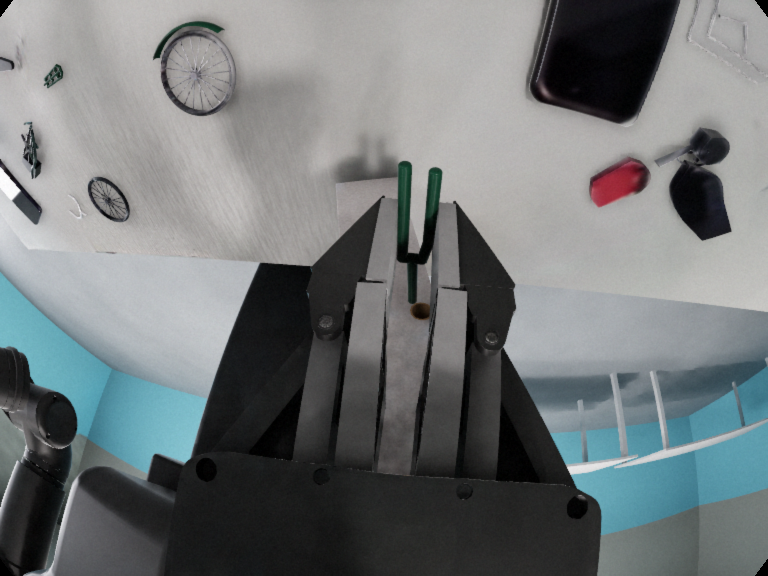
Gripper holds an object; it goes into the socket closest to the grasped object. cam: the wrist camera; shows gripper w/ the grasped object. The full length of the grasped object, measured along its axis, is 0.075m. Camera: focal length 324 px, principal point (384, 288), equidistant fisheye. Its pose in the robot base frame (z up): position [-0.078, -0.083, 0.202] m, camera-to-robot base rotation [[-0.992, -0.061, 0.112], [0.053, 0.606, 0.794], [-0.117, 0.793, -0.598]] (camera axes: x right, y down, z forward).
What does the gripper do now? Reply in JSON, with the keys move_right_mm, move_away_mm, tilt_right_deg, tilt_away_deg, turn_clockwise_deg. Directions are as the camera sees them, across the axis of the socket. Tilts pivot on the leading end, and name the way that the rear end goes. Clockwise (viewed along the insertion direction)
{"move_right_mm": 5.1, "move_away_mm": -2.4, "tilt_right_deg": 1, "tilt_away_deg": 0, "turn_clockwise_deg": 0}

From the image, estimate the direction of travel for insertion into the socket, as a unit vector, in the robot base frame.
[0.04, 1.00, 0.00]

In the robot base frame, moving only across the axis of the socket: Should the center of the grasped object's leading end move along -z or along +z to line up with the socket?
+z

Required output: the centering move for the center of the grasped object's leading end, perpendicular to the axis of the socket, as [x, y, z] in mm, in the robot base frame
[-5.0, 0.2, 2.6]

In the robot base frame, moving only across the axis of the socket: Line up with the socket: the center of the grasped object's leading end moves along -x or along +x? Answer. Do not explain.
-x

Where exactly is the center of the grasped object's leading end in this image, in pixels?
(412, 301)

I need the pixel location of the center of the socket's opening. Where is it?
(421, 311)

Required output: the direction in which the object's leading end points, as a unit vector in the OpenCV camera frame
[0.03, 0.61, 0.80]

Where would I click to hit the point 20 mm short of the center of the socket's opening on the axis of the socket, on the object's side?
(425, 286)

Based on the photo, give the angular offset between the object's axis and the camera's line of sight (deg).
35

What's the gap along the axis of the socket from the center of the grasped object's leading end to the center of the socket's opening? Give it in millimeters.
4.2 mm

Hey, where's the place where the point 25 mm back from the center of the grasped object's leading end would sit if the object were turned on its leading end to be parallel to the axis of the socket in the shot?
(415, 267)

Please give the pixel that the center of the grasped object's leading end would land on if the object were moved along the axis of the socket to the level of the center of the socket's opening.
(411, 305)
